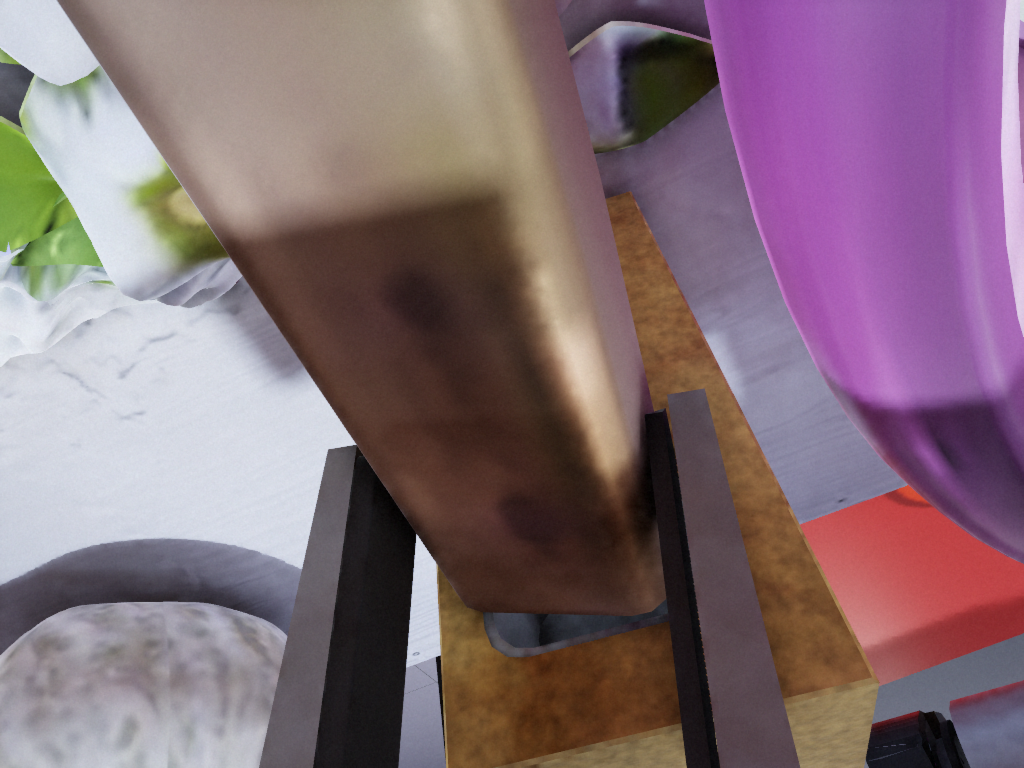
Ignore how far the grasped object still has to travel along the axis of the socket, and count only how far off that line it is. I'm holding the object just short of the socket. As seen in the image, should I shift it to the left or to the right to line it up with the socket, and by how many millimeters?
To the right, 2.5 mm
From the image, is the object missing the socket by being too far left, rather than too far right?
Yes
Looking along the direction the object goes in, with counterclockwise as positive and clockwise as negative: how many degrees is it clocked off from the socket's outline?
-17°
